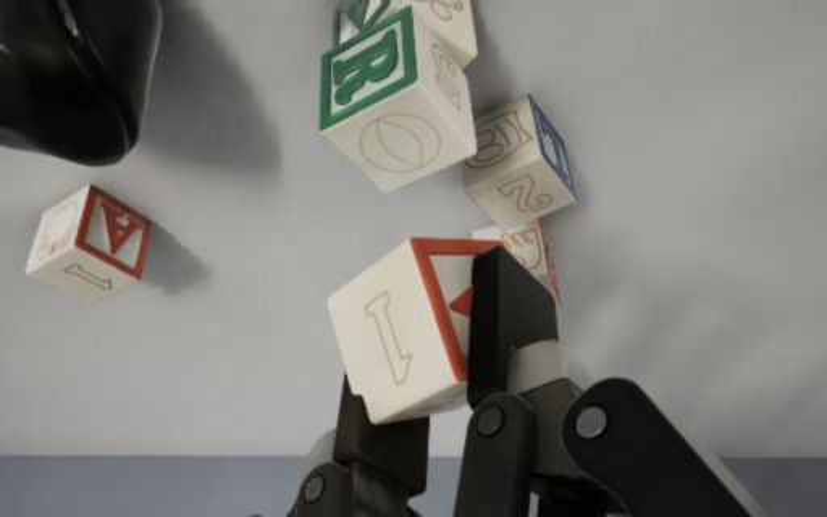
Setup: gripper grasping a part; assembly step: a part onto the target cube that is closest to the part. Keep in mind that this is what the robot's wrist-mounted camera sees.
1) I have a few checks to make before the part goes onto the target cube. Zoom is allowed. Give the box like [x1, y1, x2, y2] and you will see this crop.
[200, 57, 660, 517]
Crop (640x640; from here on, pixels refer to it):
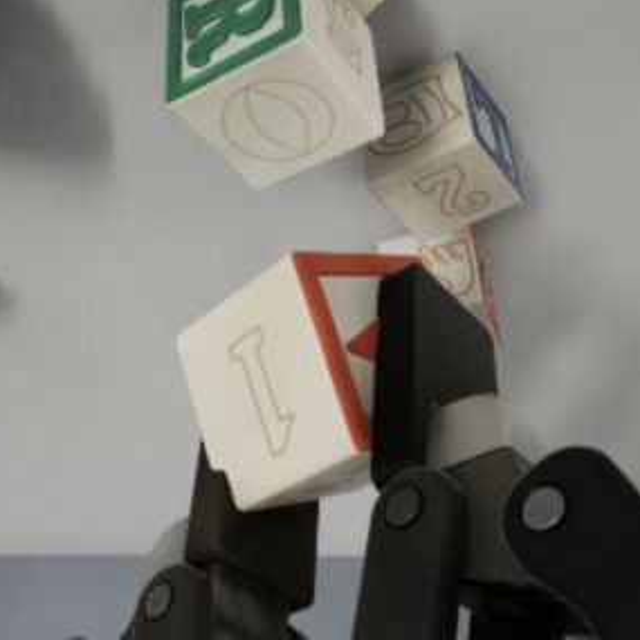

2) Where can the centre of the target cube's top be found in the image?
[277, 121]

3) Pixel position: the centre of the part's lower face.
[297, 294]

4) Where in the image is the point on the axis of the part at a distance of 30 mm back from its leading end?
[357, 473]

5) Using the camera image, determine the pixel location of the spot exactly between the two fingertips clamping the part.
[347, 348]

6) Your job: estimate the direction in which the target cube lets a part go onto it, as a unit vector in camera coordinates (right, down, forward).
[-0.05, -0.81, 0.58]

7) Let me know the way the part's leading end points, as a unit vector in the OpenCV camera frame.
[-0.30, -0.90, 0.32]

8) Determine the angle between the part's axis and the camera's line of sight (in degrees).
72°

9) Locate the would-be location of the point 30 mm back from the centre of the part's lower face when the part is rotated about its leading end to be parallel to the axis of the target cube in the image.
[307, 466]

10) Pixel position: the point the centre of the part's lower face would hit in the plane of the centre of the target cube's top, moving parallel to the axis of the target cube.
[286, 116]

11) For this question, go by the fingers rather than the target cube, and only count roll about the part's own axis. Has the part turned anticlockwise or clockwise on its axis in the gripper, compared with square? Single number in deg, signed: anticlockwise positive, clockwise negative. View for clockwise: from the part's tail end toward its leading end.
11

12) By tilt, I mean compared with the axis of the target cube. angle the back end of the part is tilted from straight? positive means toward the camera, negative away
-16°

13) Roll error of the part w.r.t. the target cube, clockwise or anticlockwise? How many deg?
Anticlockwise, 20°

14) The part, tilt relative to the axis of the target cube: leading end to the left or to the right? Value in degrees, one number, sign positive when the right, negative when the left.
-14

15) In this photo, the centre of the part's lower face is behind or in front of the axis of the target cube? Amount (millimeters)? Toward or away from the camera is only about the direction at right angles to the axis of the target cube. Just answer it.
In front, 1.2 mm

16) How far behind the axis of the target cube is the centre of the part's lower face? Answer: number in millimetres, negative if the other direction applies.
-1.2
